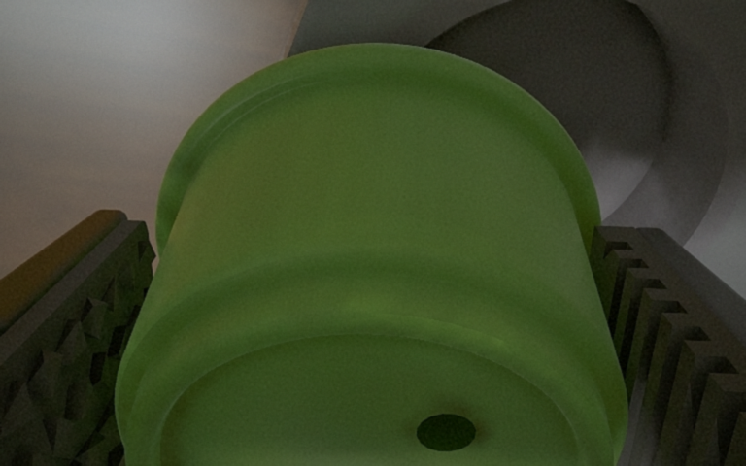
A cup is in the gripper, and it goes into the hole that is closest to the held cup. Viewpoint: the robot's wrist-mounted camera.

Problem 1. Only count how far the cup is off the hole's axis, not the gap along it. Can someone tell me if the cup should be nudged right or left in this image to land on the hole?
It should be nudged right.
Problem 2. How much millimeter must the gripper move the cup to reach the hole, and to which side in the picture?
22.0 mm to the right
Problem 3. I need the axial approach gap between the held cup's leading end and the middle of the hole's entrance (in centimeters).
1.78 cm
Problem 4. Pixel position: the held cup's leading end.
x=377, y=251
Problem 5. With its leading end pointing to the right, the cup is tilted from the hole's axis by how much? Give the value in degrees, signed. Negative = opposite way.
4
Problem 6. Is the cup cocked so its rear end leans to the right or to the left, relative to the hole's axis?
Left
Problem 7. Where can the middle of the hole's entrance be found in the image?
x=537, y=185
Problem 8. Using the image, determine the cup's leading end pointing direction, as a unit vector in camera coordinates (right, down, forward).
[0.03, -0.57, 0.82]
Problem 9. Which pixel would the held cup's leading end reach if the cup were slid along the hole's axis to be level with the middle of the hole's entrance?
x=371, y=179
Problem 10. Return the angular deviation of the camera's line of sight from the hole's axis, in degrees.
33 degrees
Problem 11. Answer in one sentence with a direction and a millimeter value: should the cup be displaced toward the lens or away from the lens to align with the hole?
It should be displaced 9.0 mm away from the lens.
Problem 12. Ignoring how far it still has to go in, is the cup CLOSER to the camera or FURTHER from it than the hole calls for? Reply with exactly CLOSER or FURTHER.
CLOSER
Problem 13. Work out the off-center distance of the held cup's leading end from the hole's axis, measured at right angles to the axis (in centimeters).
2.38 cm
